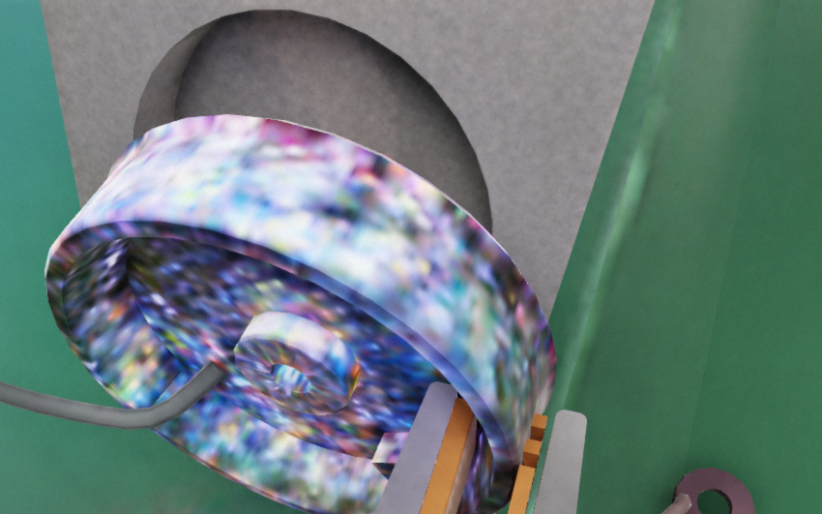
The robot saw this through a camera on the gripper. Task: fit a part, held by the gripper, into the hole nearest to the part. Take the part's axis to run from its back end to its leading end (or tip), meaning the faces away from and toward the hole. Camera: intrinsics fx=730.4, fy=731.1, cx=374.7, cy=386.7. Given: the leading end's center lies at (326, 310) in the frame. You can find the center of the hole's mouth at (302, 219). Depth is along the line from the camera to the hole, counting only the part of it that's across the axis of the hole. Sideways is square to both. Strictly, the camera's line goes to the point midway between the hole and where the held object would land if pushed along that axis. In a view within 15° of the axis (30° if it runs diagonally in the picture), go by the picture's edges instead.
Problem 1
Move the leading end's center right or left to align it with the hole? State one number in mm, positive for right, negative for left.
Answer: -13

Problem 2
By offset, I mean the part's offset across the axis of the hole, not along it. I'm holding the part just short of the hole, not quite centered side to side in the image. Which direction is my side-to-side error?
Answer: Rightward.

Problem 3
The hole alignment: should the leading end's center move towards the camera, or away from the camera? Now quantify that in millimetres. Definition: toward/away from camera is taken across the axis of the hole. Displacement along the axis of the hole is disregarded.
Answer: away, 17 mm

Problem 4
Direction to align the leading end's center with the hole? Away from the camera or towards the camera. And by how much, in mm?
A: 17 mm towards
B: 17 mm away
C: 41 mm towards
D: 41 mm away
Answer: B

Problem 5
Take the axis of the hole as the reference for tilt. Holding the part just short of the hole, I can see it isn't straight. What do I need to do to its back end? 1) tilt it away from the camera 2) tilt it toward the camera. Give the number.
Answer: 2

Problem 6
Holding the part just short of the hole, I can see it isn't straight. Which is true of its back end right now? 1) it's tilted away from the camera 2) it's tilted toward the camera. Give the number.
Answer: 1
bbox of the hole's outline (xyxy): [133, 9, 491, 371]
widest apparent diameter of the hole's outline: 400 px
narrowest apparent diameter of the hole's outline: 315 px
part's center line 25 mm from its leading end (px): (257, 438)
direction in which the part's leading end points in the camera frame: [0.36, -0.78, 0.50]
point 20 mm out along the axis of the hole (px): (260, 268)
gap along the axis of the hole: 37 mm
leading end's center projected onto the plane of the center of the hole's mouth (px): (397, 208)
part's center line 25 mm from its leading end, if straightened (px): (257, 411)
